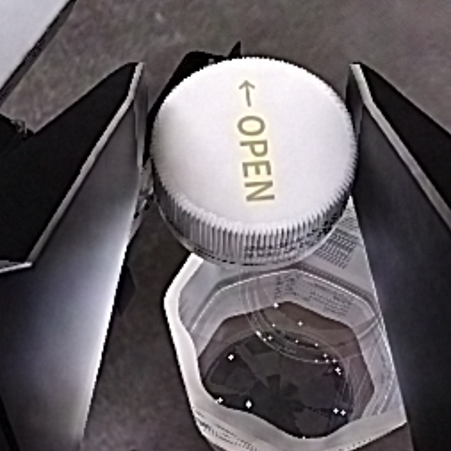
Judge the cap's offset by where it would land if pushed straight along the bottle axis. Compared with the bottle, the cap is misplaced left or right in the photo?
Left
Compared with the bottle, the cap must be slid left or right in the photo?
Right
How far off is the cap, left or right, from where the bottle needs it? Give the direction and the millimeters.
15.0 mm left
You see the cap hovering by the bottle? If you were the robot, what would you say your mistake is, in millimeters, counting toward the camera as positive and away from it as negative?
-5.3 mm
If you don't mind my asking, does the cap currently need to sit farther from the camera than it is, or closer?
closer
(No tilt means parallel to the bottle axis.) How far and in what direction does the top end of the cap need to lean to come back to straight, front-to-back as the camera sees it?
3.5° toward the camera
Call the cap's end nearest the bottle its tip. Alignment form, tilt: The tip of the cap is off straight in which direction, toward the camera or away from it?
The tip is off straight by 3.5° toward the camera.
